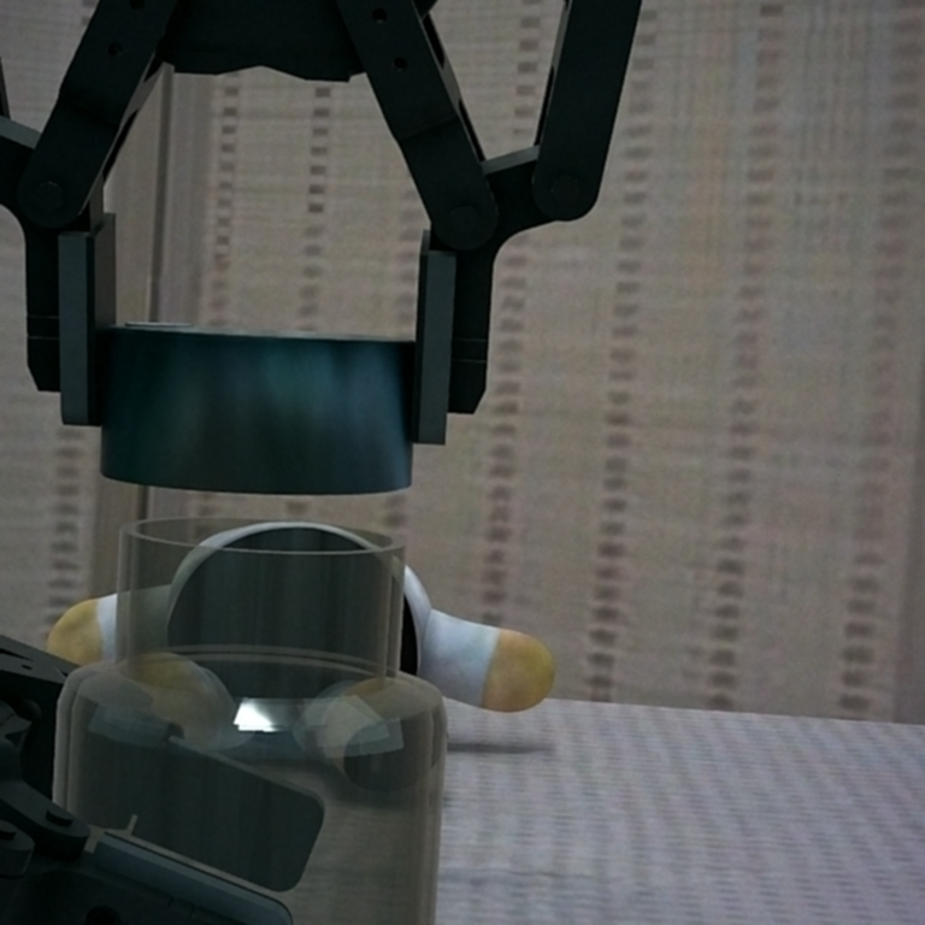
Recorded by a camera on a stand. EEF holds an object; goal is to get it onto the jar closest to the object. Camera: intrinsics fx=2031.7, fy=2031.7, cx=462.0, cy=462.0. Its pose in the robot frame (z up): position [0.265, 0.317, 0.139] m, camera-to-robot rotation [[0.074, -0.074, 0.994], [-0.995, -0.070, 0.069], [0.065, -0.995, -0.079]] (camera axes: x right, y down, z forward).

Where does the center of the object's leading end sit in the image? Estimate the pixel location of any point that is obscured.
(256, 478)

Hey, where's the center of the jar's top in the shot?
(264, 534)

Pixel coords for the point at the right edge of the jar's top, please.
(408, 541)

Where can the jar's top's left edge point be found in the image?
(119, 526)

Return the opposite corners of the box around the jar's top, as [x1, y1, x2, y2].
[120, 516, 407, 553]

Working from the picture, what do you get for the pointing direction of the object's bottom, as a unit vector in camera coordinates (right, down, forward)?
[-0.05, 1.00, 0.08]

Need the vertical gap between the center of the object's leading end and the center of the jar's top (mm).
10.7

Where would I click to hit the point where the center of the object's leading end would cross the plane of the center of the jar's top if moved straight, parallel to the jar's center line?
(253, 534)

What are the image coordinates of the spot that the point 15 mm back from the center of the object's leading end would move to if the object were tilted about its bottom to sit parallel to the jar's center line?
(261, 401)

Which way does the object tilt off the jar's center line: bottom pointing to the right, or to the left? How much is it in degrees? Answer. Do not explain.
1 degree right

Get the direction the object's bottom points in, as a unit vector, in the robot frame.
[0.00, -0.02, -1.00]

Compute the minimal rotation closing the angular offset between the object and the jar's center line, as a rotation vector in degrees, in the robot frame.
[1, 0, 0]

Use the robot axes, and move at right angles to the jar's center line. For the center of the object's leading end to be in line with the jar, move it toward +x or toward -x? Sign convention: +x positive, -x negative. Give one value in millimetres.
+1.7
